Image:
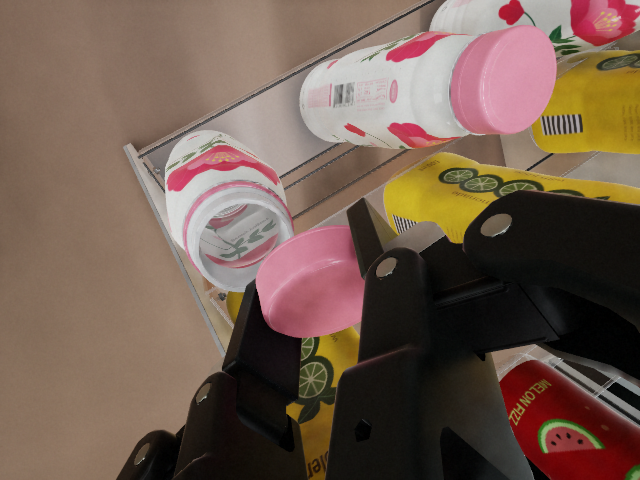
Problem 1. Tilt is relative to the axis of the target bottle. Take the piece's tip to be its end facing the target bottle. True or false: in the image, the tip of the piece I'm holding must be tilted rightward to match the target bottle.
False
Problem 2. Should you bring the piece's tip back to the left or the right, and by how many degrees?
The left, 2°
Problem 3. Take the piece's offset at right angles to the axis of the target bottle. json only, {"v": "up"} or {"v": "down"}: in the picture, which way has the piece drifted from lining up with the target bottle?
{"v": "down"}
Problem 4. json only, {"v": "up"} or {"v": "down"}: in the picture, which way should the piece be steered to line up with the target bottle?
{"v": "up"}
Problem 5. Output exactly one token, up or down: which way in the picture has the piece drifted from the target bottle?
down
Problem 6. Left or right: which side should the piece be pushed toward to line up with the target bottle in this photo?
left
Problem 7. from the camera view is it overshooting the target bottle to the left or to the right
to the right
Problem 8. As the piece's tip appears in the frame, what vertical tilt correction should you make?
Tip tilted down
